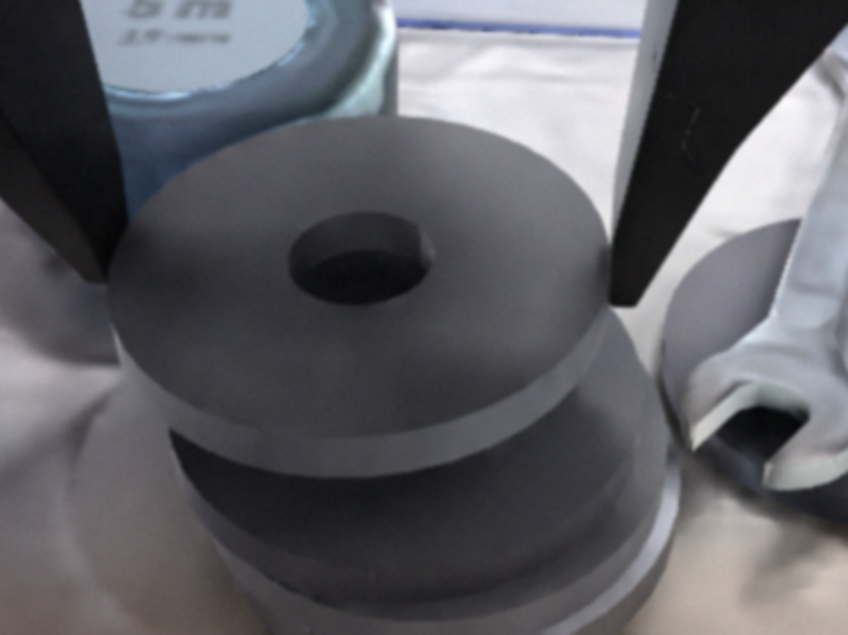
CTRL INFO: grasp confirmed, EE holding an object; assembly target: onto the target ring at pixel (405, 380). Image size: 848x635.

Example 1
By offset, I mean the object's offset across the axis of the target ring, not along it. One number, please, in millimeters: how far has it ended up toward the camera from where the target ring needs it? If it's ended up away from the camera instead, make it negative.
-2.3 mm

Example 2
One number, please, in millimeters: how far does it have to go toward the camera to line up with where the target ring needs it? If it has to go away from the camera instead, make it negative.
+2.3 mm

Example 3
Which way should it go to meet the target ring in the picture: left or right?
Right

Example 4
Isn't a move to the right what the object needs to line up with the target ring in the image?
Yes

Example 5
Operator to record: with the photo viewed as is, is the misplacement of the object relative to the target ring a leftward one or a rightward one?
Leftward
